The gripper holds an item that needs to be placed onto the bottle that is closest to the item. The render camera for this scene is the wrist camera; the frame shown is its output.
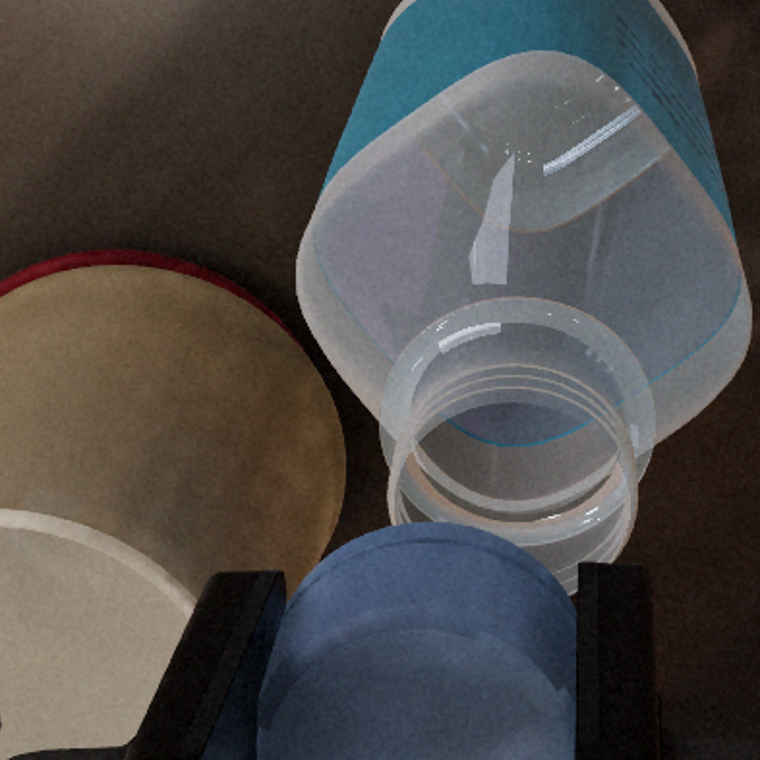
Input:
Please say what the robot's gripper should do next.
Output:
Swing the item's tail end 6 degrees farther from the camera, pivoting on its leading end. Move the item 6.7 mm right and 7.3 mm closer to the camera. Then slide it straight on.

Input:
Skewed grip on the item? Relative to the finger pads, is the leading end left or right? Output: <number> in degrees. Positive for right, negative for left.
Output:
-1

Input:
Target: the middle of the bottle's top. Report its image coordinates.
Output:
(512, 504)

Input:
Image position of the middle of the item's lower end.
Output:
(431, 664)

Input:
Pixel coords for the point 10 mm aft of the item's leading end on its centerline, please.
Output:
(422, 727)

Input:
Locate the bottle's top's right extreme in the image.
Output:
(637, 514)

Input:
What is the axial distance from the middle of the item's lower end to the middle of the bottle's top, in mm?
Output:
17.4 mm

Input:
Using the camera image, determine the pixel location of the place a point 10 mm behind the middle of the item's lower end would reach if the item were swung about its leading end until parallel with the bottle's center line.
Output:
(422, 737)

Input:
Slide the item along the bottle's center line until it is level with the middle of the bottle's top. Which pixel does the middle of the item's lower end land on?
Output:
(445, 558)

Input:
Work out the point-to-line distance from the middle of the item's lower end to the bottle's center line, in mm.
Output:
9.9 mm
